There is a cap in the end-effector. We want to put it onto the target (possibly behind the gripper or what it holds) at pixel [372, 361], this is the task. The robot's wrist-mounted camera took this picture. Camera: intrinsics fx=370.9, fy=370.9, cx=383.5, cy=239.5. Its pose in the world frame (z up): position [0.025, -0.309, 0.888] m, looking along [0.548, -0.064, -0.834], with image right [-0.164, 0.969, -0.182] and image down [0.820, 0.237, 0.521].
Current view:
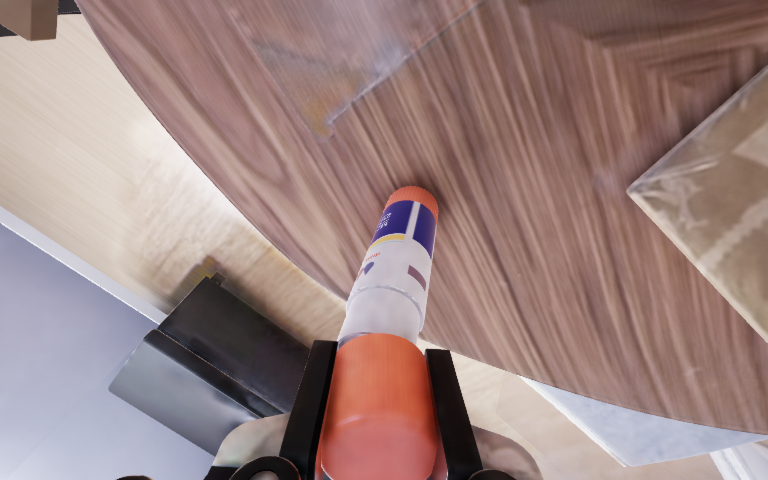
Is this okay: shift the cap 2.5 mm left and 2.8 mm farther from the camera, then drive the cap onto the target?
Not yet. Swing the cap's tail end 10 degrees left and 9 degrees farther from the camera, pivoting on its leading end. Then make that move, and guide it straight on.
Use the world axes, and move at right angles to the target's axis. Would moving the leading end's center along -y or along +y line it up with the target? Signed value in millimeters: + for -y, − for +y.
2.6
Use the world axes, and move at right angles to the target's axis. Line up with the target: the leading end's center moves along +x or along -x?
+x
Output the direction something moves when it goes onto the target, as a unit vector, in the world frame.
[0.00, 0.00, -1.00]
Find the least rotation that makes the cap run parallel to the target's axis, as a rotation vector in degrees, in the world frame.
[10, 9, 0]
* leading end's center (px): (379, 371)
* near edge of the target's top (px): (378, 333)
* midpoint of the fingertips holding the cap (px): (379, 372)
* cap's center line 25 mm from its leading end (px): (379, 457)
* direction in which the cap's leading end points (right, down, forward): [-0.01, -0.42, 0.91]
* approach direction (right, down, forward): [0.18, -0.52, 0.83]
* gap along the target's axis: 4.7 mm
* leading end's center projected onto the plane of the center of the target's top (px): (382, 357)
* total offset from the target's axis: 3.7 mm
